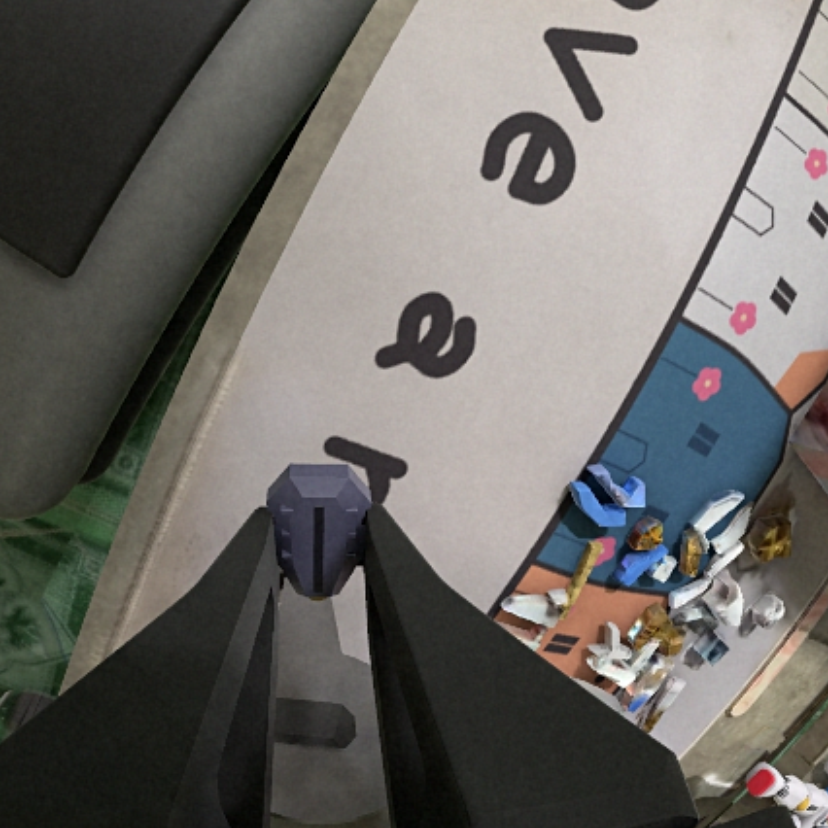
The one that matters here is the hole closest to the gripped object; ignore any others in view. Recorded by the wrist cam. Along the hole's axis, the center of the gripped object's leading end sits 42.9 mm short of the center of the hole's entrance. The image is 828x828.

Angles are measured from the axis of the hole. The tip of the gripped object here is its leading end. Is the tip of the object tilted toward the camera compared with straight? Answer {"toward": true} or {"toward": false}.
{"toward": false}
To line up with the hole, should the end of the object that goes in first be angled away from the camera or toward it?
toward
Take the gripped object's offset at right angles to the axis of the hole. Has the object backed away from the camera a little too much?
No
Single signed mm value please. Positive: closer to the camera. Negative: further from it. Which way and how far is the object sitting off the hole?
6.0
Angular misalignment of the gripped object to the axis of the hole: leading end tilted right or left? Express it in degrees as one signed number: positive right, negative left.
7
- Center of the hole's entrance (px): (309, 722)
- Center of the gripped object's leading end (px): (317, 592)
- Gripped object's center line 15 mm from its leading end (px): (318, 533)
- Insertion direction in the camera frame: [-0.18, 0.94, 0.29]
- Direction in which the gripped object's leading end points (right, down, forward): [-0.05, 0.89, 0.45]
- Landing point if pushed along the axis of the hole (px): (290, 737)
